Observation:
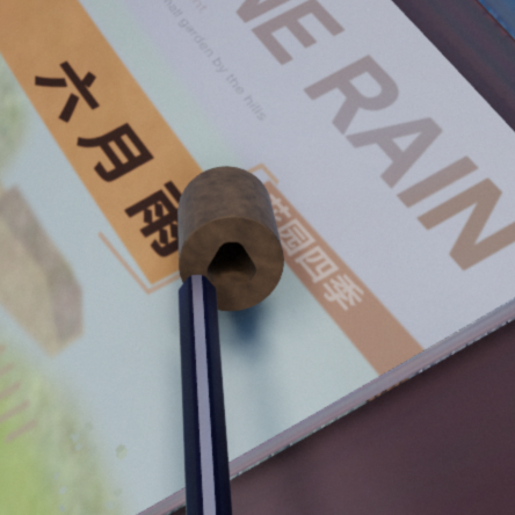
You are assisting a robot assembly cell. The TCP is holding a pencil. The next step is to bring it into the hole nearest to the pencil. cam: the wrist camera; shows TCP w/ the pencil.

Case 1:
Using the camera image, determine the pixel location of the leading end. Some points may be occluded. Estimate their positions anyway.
(197, 288)

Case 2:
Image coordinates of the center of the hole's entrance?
(231, 265)

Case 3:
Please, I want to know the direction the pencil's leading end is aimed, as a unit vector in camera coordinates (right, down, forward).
[-0.04, -0.82, 0.57]

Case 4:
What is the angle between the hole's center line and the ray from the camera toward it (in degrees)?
27 degrees

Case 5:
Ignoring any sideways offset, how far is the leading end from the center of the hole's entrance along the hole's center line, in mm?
8 mm

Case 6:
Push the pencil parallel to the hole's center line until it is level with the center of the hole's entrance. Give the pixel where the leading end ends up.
(196, 268)

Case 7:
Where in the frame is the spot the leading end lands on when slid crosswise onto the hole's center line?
(234, 286)

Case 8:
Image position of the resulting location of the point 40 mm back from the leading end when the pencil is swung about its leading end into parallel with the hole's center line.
(203, 416)

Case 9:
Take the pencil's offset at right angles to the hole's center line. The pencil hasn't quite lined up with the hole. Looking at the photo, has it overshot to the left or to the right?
It has overshot to the left.

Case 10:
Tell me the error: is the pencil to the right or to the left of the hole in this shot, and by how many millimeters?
To the left, 7 millimeters

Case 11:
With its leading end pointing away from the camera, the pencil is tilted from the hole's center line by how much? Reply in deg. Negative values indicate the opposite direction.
-19

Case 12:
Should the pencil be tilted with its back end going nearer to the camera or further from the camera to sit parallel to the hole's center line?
Nearer
